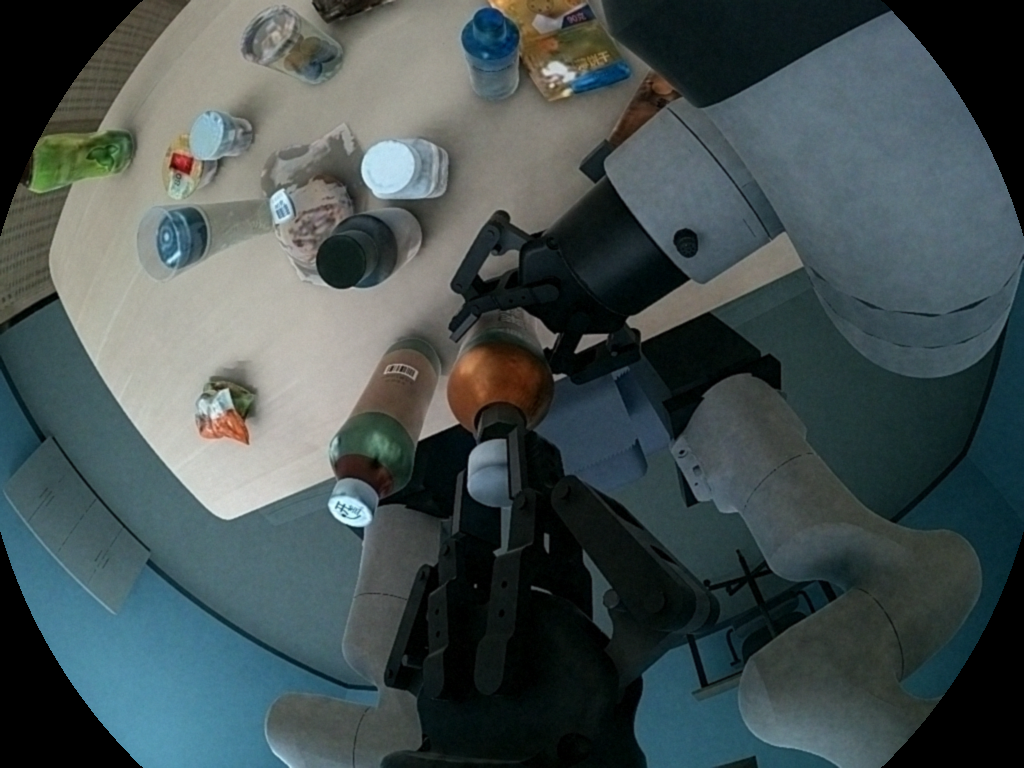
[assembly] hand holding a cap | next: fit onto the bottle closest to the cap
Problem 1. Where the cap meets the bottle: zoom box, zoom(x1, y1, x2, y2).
zoom(420, 400, 550, 530)
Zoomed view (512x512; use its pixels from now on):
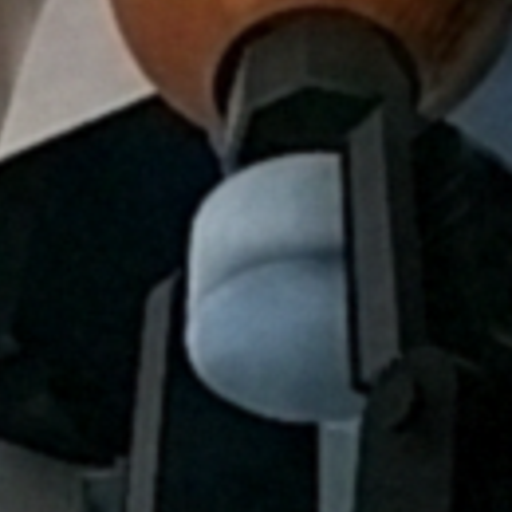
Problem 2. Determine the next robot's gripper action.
Swing the cap's rear end 6 degrees closer to the camera, pivoting on its leading end. Then guide it straight on.
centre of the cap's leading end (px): [317, 237]
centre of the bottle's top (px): [318, 153]
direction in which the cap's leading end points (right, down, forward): [-0.05, -0.59, 0.81]
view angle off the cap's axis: 48 degrees
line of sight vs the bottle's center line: 39 degrees
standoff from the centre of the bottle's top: 0.0161 m
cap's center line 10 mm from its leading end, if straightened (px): [317, 295]
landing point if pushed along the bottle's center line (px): [317, 152]
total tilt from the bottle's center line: 6 degrees
